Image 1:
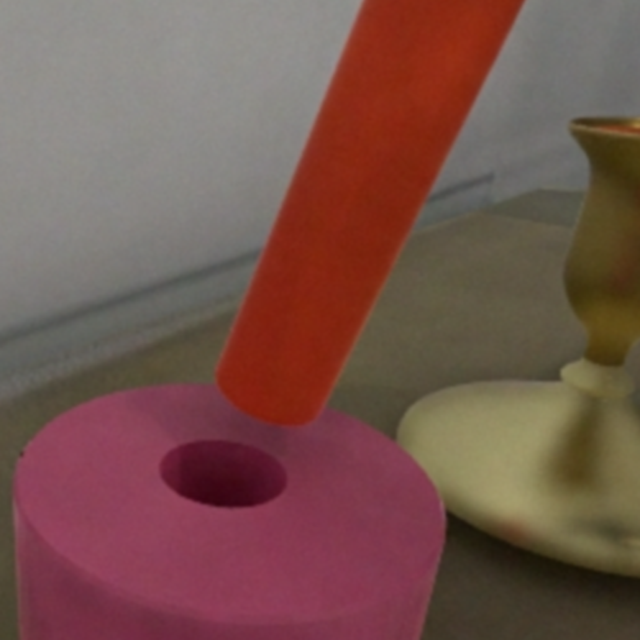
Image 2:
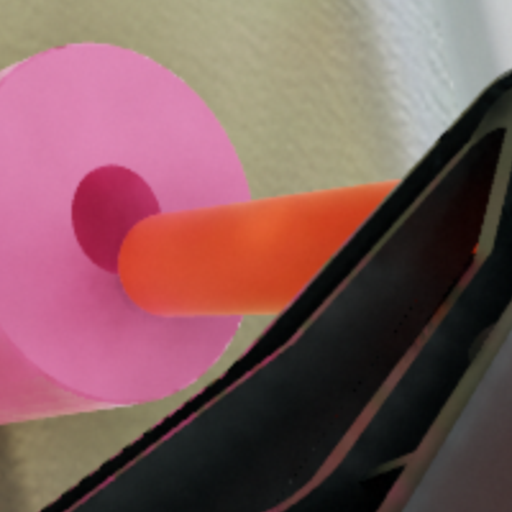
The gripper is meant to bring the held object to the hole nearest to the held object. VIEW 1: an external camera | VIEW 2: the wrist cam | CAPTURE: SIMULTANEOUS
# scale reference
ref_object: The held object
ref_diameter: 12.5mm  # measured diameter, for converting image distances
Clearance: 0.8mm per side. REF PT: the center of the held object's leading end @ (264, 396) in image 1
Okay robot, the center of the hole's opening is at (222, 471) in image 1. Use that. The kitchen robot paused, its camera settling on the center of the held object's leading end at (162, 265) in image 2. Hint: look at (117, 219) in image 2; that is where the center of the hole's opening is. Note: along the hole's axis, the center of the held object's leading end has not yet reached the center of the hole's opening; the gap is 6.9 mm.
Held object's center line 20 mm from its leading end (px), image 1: (336, 234)
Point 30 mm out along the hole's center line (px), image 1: (248, 200)
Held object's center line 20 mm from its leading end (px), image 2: (233, 259)
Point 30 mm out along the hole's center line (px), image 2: (272, 172)
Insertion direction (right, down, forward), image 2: [-0.58, 0.20, 0.79]
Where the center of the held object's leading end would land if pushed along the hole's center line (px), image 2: (129, 273)
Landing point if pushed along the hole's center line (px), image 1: (258, 449)

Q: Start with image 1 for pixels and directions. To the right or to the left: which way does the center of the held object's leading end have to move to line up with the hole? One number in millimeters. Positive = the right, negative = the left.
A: -3.7

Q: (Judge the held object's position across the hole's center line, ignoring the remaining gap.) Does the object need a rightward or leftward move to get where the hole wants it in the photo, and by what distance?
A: Leftward, 3.7 mm

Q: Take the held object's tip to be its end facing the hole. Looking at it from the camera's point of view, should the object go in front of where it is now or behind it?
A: front

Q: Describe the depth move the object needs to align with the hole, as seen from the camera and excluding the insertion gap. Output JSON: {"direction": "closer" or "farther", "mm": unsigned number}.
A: {"direction": "closer", "mm": 5.9}

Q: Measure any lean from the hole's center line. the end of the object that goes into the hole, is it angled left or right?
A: left

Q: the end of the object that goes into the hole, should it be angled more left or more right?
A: right

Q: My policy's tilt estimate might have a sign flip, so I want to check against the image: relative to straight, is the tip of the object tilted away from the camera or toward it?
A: The tip is tilted away from the camera.
